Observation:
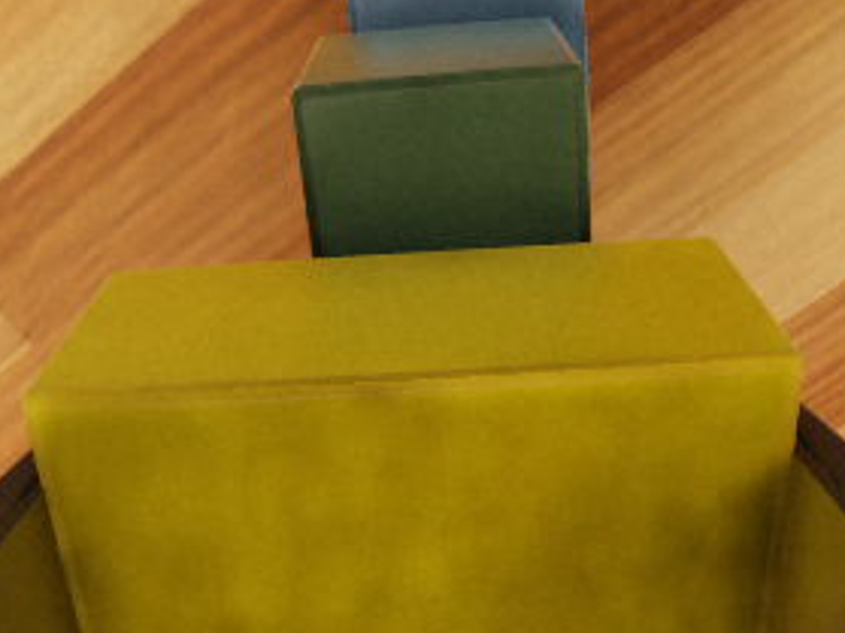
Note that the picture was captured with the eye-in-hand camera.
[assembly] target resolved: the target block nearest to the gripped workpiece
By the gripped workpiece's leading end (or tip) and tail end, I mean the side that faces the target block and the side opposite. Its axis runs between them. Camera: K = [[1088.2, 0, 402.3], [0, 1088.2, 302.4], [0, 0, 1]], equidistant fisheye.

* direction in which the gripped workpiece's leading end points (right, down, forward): [0.01, -0.38, 0.93]
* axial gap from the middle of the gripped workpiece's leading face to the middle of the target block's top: 6.9 mm

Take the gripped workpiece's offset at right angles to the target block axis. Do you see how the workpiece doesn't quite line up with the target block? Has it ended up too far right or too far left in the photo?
It's ended up too far left.

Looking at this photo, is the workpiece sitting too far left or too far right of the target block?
It's sitting too far left.

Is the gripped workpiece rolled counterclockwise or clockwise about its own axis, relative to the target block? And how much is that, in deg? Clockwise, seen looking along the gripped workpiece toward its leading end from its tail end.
clockwise, 2°
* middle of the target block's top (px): [449, 216]

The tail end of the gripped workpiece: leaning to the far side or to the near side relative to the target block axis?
near side
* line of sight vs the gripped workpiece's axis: 26°

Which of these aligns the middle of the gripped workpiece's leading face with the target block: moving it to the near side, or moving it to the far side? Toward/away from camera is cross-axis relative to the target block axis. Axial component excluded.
near side

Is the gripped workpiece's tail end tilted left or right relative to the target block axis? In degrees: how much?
0°
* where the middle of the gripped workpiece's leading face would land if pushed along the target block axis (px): [418, 352]
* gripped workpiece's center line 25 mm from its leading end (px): [418, 520]
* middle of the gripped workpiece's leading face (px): [418, 383]
